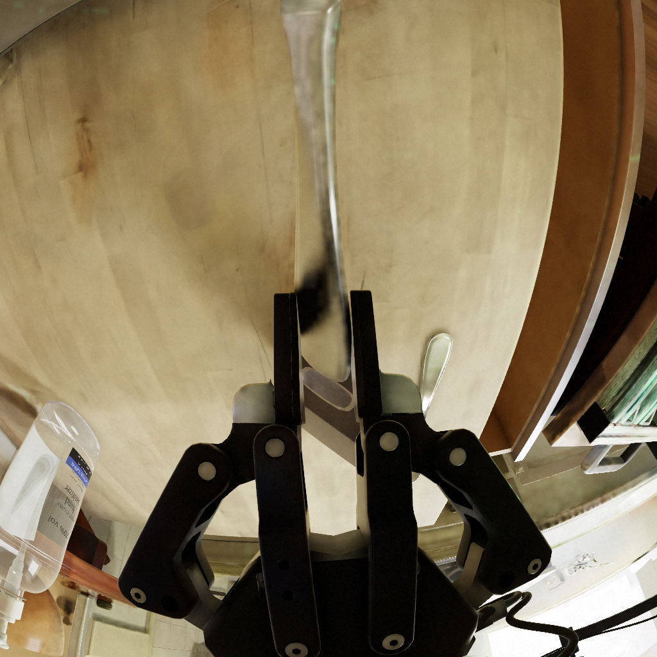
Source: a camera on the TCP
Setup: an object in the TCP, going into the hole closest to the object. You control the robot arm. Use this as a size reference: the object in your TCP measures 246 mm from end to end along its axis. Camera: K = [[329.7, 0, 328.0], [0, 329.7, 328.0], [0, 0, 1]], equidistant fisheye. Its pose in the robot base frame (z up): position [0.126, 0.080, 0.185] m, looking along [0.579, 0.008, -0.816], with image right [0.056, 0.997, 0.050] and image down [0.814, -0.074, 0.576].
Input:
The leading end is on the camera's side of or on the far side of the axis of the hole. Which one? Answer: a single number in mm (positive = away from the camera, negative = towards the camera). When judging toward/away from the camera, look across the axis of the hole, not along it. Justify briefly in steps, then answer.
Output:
Leading end at (324, 371), hole at (326, 388)
Gap along the axis ≈ 29.6 mm
Pushed straight in, it lands at (327, 399)
Its miss has a component of 11.0 px towards the camera
Scale that way ≈ 1.91 px/mm
Offset = 11.0 / 1.91 = 5.8 mm
Final answer: -5.8

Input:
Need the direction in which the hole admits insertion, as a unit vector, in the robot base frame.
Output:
[0.94, 0.00, -0.34]

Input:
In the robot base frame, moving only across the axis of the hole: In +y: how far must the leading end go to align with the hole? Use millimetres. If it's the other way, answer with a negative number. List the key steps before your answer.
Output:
Move right ≈ 0.2 mm, along [-0.01, 1.00, -0.03]
Move away from the camera ≈ 5.8 mm, along [-0.34, -0.03, -0.94]
y: 0.2 × 1.0 + 5.8 × -0.03 = 0.0 mm
Final answer: 0.0

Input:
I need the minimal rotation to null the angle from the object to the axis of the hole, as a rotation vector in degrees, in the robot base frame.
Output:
[0, 0, 1]

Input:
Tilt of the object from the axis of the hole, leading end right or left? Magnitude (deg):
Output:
Left, 1 degree
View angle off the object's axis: 27 degrees
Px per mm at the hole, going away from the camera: 1.9
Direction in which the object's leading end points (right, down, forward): [0.02, 0.57, 0.82]
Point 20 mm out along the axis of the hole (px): (324, 369)
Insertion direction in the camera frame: [0.04, 0.57, 0.82]
